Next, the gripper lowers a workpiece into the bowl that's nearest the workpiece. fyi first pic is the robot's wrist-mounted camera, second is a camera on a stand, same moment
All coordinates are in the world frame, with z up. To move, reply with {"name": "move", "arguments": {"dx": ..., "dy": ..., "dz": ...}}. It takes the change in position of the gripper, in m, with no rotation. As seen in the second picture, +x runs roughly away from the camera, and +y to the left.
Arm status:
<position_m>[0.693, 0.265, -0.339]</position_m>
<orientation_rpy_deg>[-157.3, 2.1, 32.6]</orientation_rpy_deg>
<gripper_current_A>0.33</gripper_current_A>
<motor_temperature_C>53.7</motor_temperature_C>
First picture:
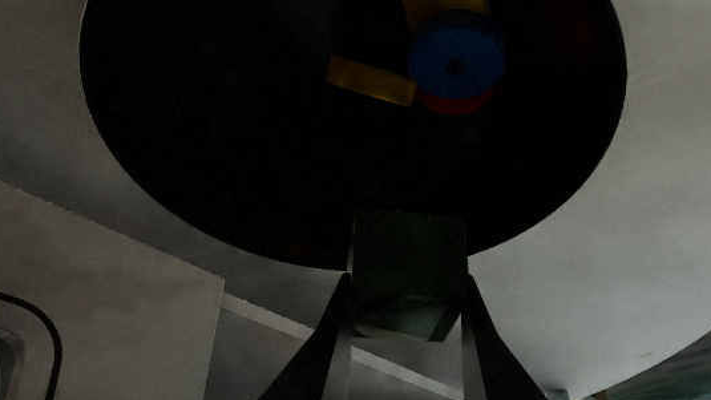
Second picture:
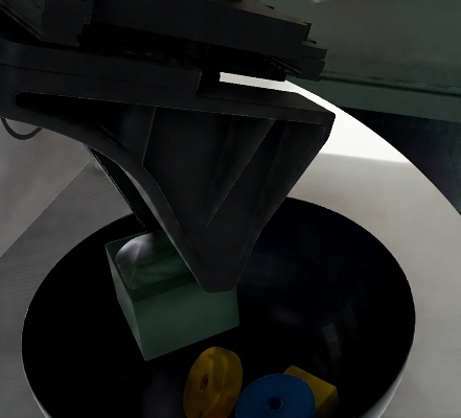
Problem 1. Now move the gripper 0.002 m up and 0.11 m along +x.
{"name": "move", "arguments": {"dx": 0.110, "dy": 0.000, "dz": 0.002}}
